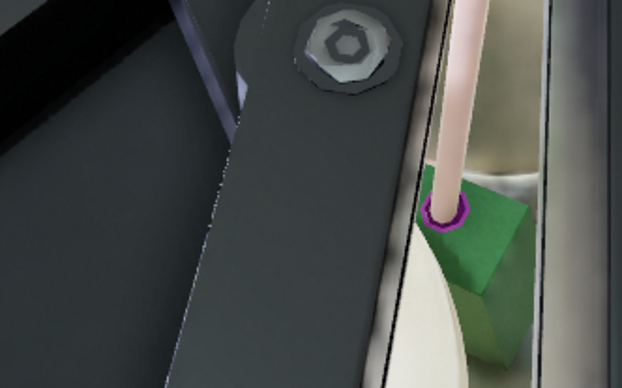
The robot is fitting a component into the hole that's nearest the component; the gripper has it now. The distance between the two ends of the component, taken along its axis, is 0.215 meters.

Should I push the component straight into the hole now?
No. Swing the component's tail end 11.8 deg to the left and 4.9 deg away from the viewer, pivoting on its leading end. Move the component 1 mm away from the viewer. Then guide it straight in.
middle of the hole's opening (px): [445, 209]
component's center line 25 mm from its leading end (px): [450, 157]
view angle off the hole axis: 28.4 deg
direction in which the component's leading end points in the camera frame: [-0.11, 0.60, 0.79]
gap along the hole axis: 2 mm
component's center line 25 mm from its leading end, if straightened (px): [423, 156]
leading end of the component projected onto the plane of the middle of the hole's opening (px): [444, 215]
